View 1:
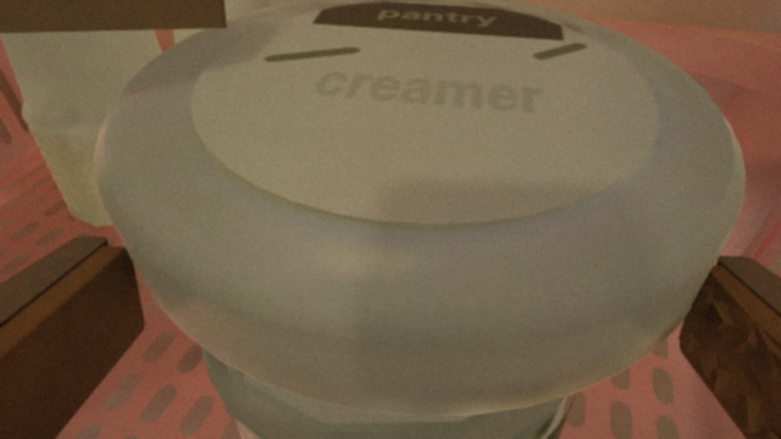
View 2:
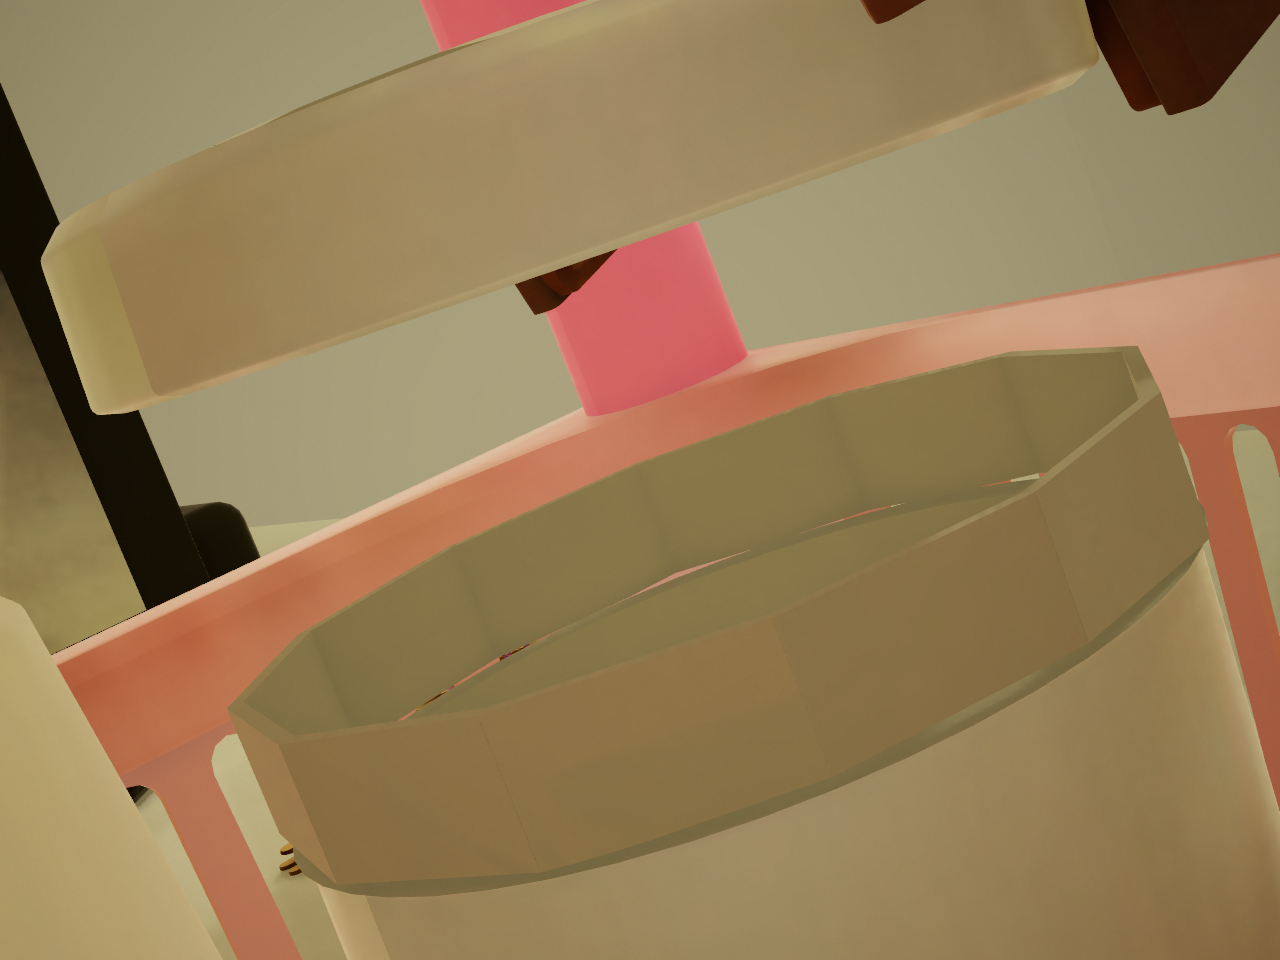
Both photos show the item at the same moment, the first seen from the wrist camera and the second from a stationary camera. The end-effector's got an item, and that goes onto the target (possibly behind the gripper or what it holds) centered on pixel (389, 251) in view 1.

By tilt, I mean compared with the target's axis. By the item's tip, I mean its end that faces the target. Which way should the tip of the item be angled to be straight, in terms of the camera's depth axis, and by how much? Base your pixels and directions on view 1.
Toward the camera, 3°

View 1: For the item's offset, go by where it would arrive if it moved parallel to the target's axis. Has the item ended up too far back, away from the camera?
No

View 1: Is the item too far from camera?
No

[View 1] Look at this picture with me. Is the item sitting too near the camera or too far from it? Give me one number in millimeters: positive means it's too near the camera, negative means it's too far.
+7 mm

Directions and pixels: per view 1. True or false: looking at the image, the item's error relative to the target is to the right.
True

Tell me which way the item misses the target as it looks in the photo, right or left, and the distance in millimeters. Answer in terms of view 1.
Right, 5 millimeters

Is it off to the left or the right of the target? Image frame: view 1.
right
